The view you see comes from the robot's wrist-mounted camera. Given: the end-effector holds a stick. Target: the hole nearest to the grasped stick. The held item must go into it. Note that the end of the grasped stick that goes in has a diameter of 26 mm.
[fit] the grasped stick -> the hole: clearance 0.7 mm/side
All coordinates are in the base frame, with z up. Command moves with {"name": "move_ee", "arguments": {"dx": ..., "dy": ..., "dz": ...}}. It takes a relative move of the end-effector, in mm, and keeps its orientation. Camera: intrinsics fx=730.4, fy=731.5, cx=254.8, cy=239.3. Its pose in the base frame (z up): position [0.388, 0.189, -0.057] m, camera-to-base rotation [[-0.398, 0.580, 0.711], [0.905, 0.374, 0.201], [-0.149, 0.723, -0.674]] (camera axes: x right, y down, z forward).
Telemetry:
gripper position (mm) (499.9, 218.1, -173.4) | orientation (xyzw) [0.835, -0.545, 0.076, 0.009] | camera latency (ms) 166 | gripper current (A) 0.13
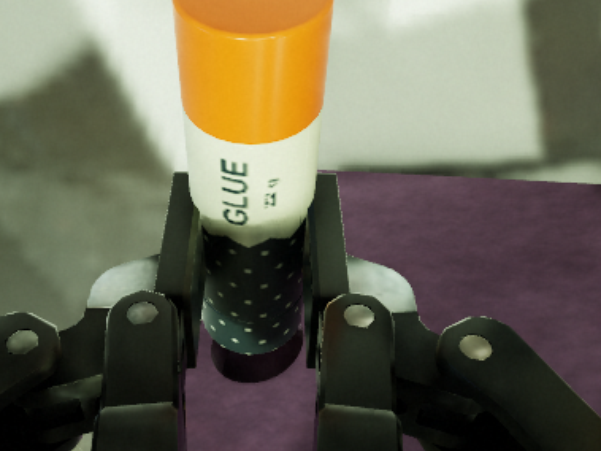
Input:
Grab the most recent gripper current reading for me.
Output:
0.13 A
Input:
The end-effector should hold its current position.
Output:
{"name": "move_ee", "arguments": {"dx": 0.0, "dy": 0.0, "dz": 0.0}}
